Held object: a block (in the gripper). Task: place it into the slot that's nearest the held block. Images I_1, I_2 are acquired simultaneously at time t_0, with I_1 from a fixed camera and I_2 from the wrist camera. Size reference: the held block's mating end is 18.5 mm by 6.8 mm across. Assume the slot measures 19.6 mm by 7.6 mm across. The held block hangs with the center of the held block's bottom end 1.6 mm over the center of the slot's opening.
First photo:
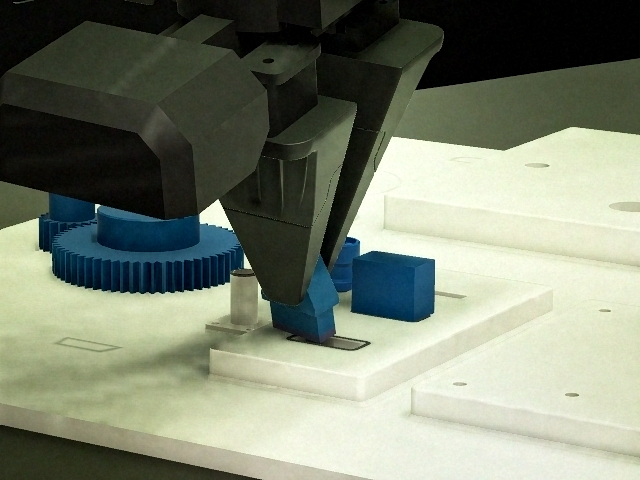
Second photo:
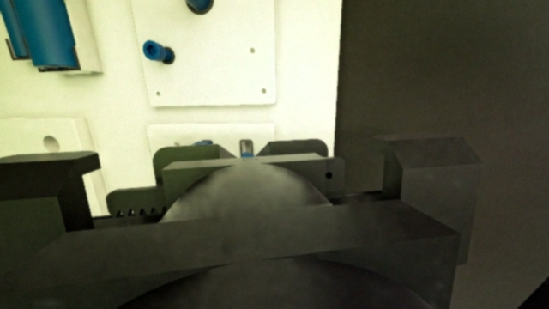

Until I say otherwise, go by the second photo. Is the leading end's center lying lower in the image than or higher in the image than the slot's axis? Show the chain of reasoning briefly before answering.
Leading end at (246, 162), slot at (246, 152)
Gap along the axis ≈ 1.6 mm
Pushed straight in, it lands at (246, 161)
Its miss has a component of 9.0 px toward the bottom of the picture
Scale that way ≈ 1.09 px/mm
Offset = 9.0 / 1.09 = 8.3 mm
So: lower

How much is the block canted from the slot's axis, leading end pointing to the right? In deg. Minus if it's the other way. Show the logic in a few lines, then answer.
Leading end at (246, 162)
10 mm back along its center line: (246, 165)
If it were straight, that would be at (243, 166)
The difference has a component of 2.9 px to the right
At about 1.18 px/mm, that's 2.9 / 1.18 = 2.5 mm
Its rear end leans asin(2.5 / 10) = 14° that way, so its leading end points to the left
So: -14

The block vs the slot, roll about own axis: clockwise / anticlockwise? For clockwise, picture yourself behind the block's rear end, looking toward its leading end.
clockwise

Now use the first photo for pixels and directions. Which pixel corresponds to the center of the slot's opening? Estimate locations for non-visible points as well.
(328, 340)

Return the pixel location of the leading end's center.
(304, 330)

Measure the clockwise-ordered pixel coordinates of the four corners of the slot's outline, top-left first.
(291, 338), (305, 332), (365, 342), (351, 349)

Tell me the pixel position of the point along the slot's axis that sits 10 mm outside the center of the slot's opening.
(328, 306)

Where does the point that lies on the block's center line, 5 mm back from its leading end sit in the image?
(302, 314)

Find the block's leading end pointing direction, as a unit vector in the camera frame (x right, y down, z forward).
[0.11, 0.89, 0.44]

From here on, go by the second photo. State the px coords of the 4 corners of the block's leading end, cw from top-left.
(244, 151), (251, 152), (248, 172), (241, 171)

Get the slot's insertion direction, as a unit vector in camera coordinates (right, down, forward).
[0.11, -0.28, 0.95]

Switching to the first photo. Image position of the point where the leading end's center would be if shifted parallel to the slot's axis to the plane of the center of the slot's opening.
(304, 335)

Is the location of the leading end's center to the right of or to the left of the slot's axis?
left
